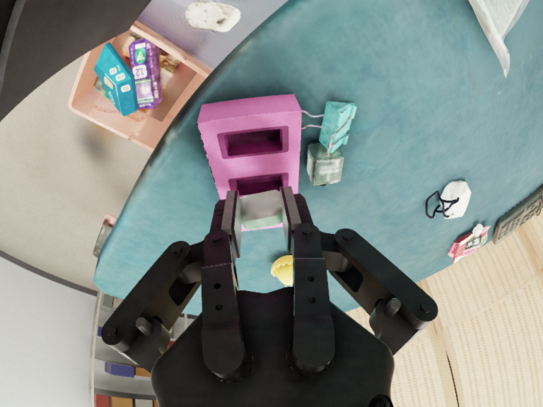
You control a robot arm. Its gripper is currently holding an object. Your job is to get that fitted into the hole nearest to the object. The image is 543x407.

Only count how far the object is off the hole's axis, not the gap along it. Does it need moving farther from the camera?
No.
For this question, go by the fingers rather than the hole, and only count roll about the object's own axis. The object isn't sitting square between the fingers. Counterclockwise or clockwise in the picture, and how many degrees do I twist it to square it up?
Clockwise, 9°
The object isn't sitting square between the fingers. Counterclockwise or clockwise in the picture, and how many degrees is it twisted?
Counterclockwise, 9°
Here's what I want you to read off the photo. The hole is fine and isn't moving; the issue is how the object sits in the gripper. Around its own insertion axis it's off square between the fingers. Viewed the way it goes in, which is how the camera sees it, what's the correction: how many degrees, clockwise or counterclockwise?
9 degrees clockwise
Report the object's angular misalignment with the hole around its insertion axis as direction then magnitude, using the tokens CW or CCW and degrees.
CCW 8
